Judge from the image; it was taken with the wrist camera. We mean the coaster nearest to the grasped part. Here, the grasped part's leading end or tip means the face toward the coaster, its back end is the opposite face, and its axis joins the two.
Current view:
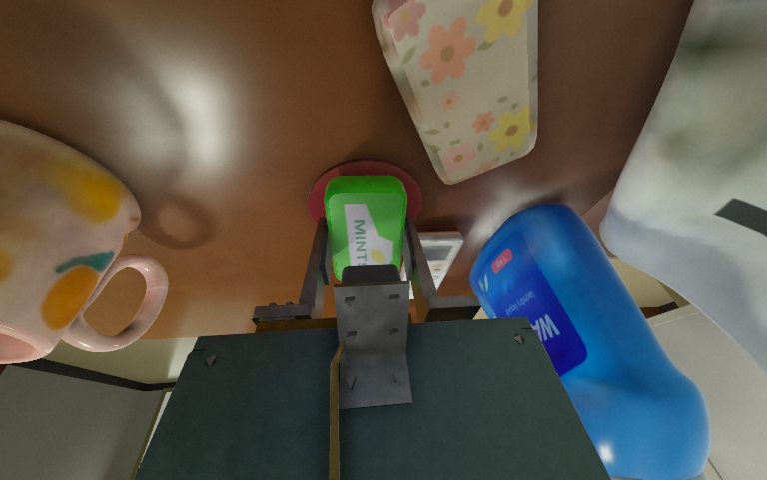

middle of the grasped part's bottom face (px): (366, 226)
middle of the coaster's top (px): (366, 209)
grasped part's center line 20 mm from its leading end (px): (367, 243)
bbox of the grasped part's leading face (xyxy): [325, 174, 403, 265]
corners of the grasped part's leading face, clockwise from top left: (325, 175), (403, 174), (395, 263), (337, 265)
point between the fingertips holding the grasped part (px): (366, 228)
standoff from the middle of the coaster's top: 18 mm
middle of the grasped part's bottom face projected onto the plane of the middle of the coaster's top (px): (364, 209)
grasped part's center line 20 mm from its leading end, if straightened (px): (367, 247)
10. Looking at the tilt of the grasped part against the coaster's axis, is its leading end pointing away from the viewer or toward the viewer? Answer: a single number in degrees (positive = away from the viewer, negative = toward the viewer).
14
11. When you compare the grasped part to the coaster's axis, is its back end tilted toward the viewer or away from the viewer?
toward
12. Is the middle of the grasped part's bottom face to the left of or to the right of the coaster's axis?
left
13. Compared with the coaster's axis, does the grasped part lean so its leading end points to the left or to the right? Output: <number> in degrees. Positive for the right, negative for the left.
0
